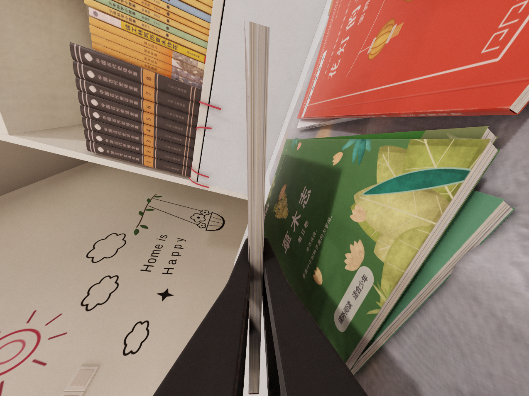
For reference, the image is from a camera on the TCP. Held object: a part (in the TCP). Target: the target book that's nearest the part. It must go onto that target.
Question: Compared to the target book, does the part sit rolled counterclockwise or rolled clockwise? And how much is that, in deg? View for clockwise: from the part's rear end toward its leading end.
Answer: counterclockwise, 5°
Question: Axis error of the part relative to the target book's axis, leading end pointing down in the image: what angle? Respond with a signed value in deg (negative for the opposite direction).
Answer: -13
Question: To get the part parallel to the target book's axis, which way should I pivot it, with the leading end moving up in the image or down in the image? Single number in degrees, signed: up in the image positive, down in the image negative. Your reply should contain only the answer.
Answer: -13
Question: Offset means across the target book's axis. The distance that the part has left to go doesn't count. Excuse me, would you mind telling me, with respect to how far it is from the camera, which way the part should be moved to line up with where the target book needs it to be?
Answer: Nearer the camera
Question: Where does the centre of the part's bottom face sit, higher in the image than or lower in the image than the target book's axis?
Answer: higher
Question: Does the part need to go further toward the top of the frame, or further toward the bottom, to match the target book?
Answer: Further toward the bottom
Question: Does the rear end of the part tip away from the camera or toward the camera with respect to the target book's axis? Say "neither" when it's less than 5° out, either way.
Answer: away
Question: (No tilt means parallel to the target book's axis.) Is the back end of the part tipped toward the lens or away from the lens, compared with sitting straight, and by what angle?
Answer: Away from the lens, 10°
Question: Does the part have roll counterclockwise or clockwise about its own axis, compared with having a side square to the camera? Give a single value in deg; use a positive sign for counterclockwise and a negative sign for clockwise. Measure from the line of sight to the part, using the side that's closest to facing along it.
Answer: -13
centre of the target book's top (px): (287, 219)
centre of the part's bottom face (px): (258, 197)
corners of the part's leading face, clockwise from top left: (269, 25), (259, 394), (256, 227), (257, 132)
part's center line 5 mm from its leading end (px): (253, 197)
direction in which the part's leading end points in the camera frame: [1.00, 0.01, 0.05]
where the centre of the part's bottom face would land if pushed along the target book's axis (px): (286, 204)
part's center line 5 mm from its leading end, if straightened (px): (253, 196)
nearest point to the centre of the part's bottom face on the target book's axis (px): (256, 212)
